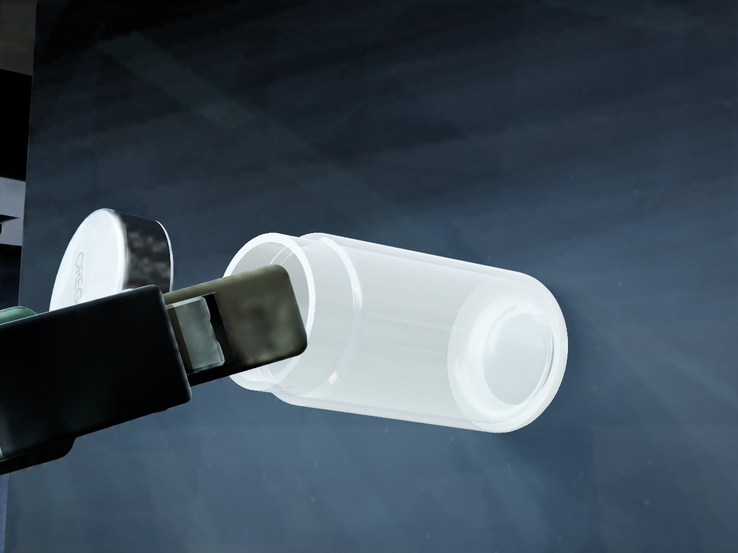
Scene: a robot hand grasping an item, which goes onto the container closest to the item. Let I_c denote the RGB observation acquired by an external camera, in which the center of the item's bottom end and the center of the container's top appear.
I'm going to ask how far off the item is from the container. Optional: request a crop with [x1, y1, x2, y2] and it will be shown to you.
[0, 70, 430, 500]
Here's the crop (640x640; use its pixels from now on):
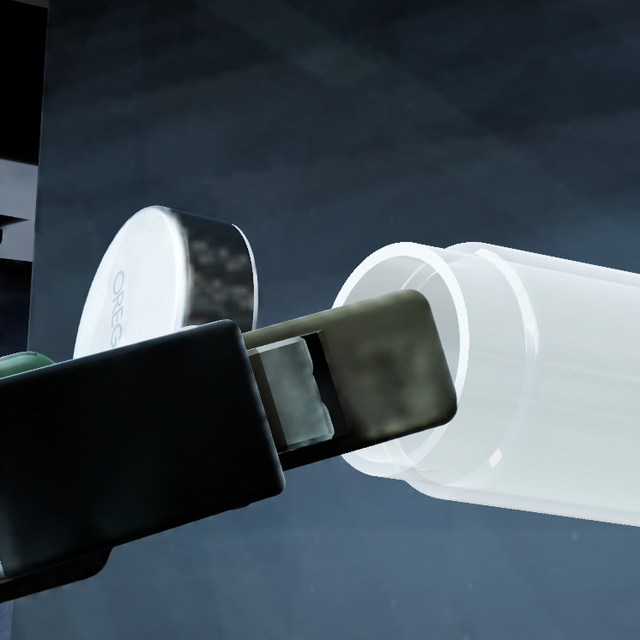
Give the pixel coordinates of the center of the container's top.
[391, 359]
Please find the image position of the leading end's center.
[199, 355]
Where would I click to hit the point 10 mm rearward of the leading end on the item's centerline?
[142, 343]
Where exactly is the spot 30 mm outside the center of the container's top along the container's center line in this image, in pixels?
[244, 335]
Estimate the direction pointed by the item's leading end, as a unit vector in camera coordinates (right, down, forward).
[0.87, 0.21, 0.45]
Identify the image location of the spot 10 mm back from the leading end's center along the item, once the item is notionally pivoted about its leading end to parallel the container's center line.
[149, 347]
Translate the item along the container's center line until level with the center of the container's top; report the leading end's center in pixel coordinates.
[323, 375]
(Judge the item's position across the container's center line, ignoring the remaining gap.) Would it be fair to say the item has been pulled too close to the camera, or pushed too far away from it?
pushed
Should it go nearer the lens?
Yes
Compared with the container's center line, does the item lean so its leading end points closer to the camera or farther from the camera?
closer
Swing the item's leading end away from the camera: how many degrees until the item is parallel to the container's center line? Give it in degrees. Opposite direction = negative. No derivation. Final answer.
15
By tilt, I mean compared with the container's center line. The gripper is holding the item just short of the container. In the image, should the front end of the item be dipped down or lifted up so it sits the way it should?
up
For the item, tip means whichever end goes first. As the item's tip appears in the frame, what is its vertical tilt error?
Tip tilted down
